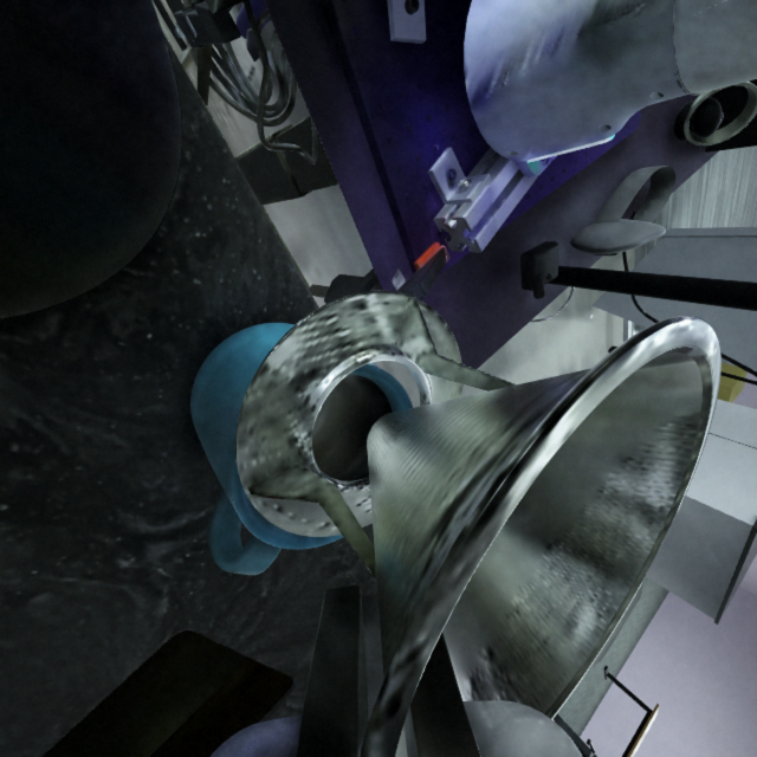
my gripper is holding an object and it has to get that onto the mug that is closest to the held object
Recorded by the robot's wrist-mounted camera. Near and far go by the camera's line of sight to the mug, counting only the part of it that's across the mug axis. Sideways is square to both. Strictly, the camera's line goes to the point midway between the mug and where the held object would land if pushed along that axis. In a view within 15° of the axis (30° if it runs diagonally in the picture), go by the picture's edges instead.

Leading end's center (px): [369, 422]
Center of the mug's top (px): [338, 461]
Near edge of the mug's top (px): [265, 405]
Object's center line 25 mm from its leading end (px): [411, 453]
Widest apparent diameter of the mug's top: 213 px
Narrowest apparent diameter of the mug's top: 154 px
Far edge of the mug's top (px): [390, 500]
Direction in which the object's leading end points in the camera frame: [-0.57, -0.32, 0.76]
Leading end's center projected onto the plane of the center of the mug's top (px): [357, 413]
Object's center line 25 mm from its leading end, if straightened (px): [411, 452]

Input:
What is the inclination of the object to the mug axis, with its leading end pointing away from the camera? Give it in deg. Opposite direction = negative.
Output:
-1

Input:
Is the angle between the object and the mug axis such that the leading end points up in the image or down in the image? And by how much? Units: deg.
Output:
1° up
